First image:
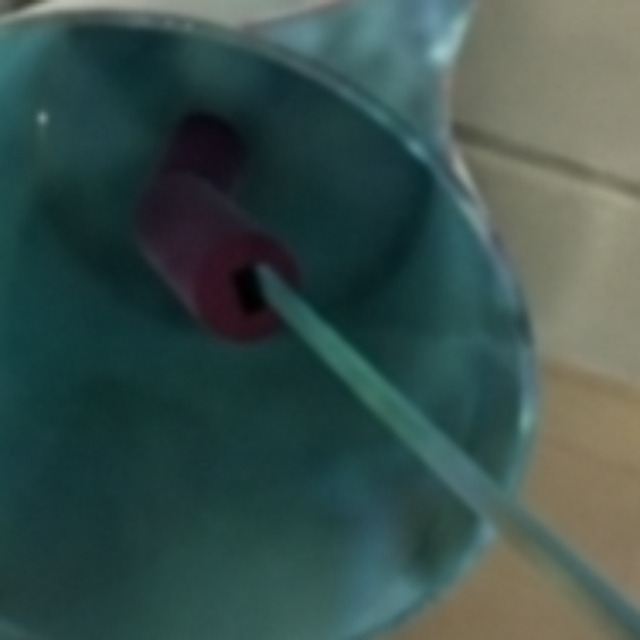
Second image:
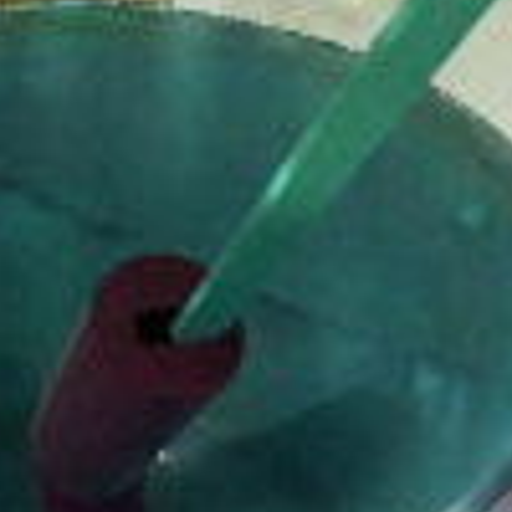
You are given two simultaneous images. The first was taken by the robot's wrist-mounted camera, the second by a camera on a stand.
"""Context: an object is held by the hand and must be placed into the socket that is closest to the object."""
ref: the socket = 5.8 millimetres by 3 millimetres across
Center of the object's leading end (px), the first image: (264, 281)
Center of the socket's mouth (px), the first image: (249, 290)
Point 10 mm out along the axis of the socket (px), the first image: (273, 314)
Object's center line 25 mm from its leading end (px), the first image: (336, 346)
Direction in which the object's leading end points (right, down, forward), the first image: [-0.31, -0.07, 0.95]
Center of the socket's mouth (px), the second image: (170, 325)
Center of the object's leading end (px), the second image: (196, 332)
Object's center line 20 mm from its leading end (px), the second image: (286, 221)
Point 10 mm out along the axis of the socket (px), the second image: (205, 275)
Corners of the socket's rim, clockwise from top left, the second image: (134, 312), (197, 306), (205, 337), (141, 345)
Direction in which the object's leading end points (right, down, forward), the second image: [-0.46, 0.51, 0.73]
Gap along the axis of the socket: 2.4 mm
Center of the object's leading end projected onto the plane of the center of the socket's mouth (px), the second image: (188, 343)
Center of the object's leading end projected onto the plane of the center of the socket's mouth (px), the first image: (259, 276)

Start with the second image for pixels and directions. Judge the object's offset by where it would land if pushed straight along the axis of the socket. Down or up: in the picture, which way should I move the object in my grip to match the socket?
up

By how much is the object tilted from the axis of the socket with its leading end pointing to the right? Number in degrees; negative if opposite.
0

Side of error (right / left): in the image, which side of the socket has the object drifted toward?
Right

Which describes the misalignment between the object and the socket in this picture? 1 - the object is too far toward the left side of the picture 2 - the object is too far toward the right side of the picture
2

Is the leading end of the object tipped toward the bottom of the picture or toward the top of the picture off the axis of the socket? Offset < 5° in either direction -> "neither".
neither
